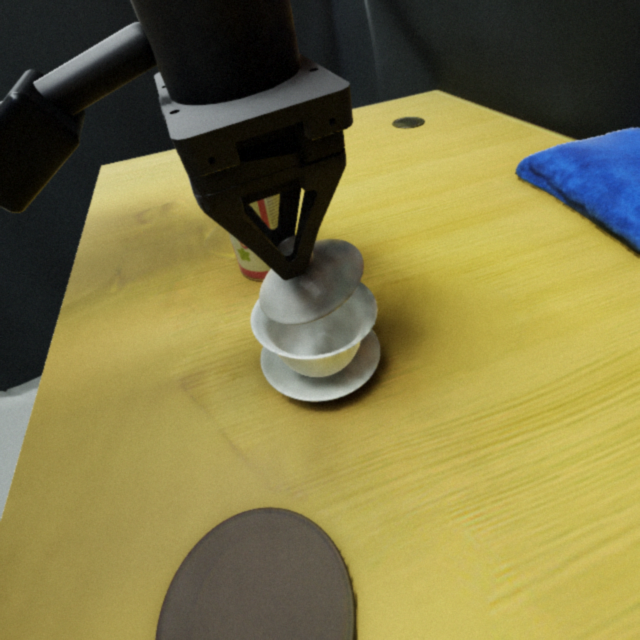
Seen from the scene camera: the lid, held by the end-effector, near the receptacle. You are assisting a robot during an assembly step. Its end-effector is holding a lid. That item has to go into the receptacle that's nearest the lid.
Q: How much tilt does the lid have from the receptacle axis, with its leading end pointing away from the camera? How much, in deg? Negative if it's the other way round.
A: 3.8
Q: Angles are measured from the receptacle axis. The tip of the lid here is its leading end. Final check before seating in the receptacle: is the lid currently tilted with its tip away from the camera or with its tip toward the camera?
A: It is tilted with its tip 3.8° away from the camera.
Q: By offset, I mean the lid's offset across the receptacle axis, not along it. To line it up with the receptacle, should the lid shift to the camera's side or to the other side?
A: the camera's side
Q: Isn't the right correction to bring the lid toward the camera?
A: Yes
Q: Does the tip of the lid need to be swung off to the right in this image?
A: No.
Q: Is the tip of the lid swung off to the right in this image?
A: Yes.
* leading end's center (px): [310, 280]
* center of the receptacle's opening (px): [313, 310]
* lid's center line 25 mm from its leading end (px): [293, 252]
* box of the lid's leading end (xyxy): [260, 240, 364, 326]
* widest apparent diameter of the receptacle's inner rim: 119 px
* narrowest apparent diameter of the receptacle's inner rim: 79 px
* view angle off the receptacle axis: 48.2 deg
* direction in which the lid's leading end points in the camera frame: [0.38, 0.60, 0.70]
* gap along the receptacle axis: 22.3 mm
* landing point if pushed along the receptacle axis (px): [314, 305]
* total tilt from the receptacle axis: 17.4 deg
